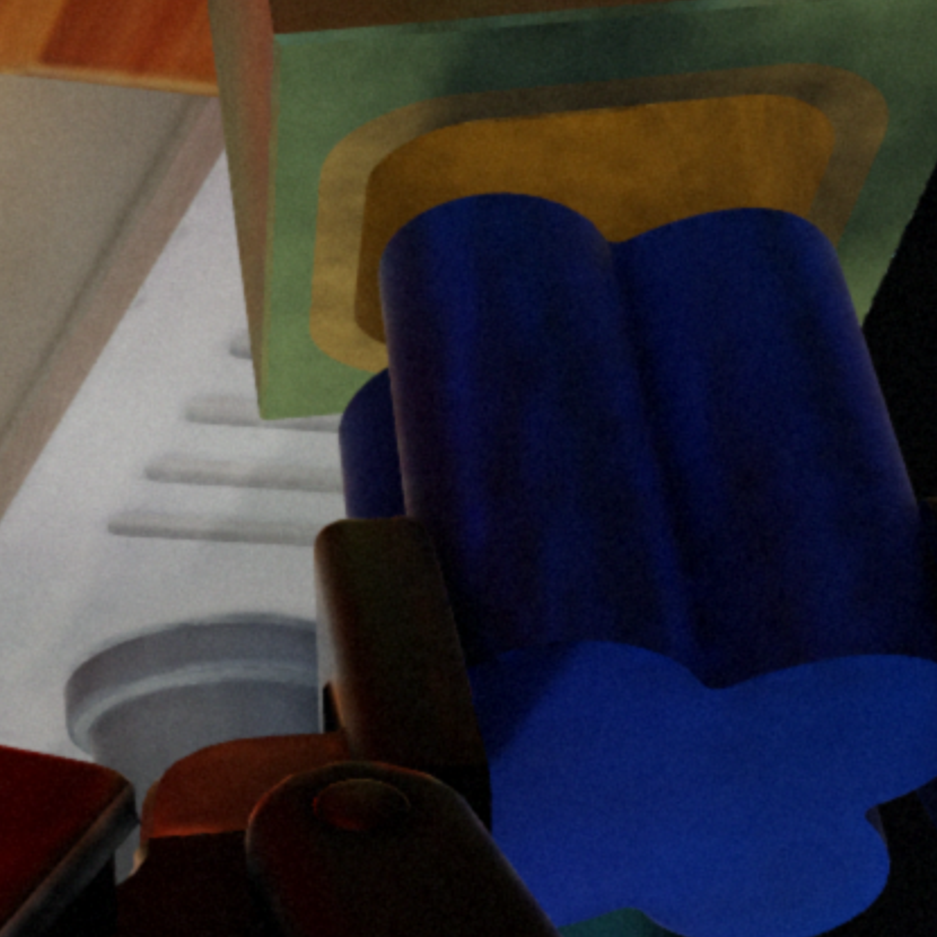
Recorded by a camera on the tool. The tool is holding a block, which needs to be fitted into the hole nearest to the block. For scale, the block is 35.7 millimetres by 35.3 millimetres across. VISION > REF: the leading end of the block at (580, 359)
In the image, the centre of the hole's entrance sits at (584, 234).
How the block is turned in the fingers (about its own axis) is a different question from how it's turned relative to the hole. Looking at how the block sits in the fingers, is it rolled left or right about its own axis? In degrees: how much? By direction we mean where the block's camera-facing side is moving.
right, 9°

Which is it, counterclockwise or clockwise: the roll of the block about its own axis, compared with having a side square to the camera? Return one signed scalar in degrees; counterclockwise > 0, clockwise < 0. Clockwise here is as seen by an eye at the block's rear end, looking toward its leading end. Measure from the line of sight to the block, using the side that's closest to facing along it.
-20

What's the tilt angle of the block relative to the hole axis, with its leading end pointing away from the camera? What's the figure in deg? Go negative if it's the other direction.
14

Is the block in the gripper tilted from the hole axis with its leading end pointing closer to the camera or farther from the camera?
farther

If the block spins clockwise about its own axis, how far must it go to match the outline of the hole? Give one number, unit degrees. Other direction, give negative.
-8

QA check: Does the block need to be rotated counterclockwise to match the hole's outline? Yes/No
Yes

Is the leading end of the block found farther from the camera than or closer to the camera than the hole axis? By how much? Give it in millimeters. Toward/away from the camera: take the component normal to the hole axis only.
closer, 2.4 mm
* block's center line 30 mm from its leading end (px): (645, 684)
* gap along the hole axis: 12.4 mm
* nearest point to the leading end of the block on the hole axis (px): (613, 367)
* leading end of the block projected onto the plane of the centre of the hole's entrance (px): (552, 225)
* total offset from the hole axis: 3.4 mm
